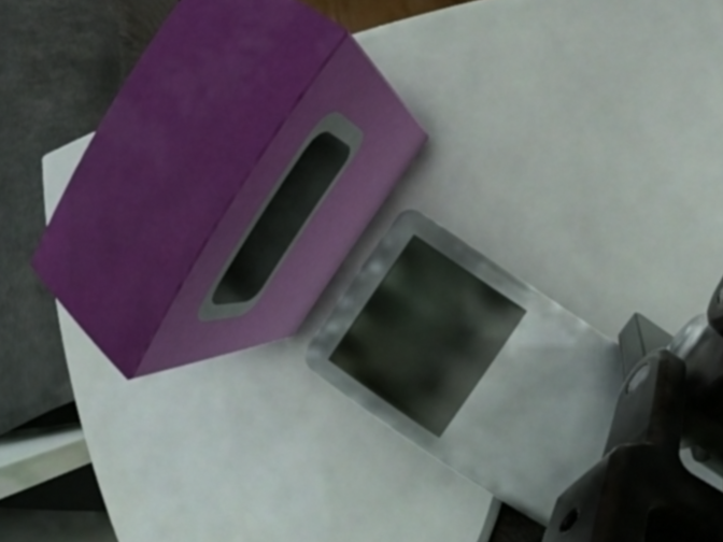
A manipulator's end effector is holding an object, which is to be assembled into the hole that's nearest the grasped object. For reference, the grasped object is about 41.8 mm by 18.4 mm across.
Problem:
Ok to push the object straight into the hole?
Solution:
No. Twist the object 7° counterclockwise, as seen from its rear end. Then push it straight in.

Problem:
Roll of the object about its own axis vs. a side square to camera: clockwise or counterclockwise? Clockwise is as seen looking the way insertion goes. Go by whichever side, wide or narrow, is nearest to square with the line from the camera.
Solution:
counterclockwise

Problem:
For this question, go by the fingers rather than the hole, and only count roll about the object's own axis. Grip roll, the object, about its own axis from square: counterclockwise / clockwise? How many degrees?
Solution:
clockwise, 20°

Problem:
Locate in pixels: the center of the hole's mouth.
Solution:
(282, 222)

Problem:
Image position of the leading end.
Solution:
(356, 283)

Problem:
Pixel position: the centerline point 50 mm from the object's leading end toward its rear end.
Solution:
(543, 410)

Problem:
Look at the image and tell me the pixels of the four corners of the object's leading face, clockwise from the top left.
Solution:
(402, 202), (411, 216), (317, 353), (296, 357)

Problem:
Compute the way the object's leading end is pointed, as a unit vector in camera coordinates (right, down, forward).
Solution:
[-0.83, -0.56, 0.09]

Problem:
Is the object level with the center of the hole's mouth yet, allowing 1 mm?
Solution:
no

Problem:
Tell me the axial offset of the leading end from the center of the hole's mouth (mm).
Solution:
23.2 mm

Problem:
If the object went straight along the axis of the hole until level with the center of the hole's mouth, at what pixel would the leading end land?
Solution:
(280, 223)
